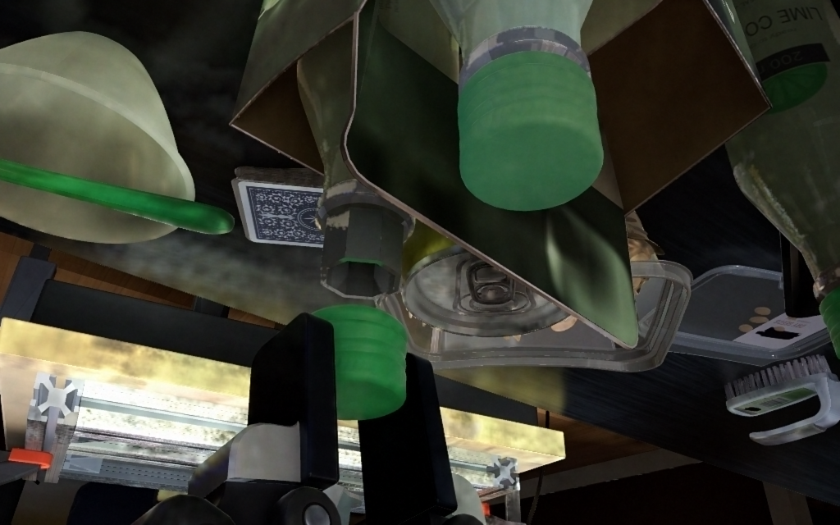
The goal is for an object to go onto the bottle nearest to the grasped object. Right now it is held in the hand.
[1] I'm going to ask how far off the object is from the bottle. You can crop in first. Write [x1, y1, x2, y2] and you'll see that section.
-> [250, 200, 490, 440]
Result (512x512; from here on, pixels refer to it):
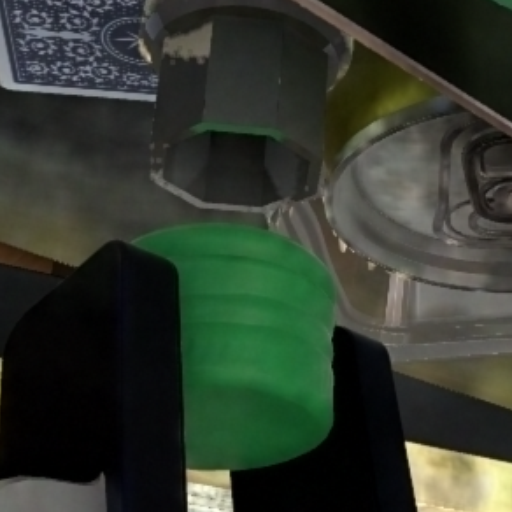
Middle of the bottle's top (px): (235,170)
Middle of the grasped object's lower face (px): (218,274)
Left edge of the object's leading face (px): (101,268)
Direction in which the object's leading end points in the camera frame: [-0.01, -0.83, 0.56]
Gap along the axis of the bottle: 12.1 mm
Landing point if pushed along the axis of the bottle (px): (227,179)
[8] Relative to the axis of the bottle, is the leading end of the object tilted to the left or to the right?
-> Left
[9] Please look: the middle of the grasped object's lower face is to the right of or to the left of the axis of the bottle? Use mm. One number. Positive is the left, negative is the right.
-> 0.8
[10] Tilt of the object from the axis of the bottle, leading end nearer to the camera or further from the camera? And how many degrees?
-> Further, 2.7°
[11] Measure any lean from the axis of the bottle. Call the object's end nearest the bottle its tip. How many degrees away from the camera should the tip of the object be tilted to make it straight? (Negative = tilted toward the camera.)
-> -2.7°
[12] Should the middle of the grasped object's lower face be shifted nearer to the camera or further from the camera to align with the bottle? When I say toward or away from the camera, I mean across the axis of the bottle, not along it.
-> Nearer
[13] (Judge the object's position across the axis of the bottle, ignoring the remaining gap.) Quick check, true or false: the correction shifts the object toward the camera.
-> True
